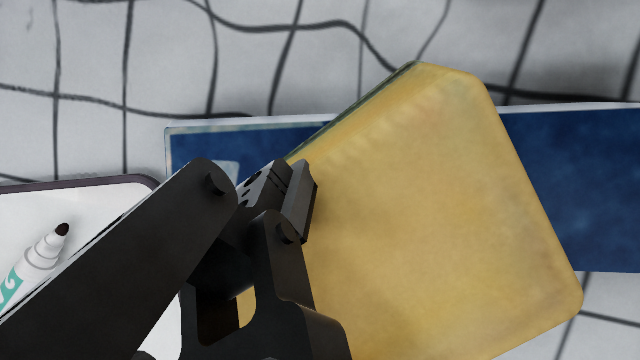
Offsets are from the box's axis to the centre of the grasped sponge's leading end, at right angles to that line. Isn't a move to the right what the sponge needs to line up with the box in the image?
Yes
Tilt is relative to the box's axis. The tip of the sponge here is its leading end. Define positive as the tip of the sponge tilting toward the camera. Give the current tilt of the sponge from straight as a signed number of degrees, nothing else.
6
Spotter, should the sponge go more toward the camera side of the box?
Yes
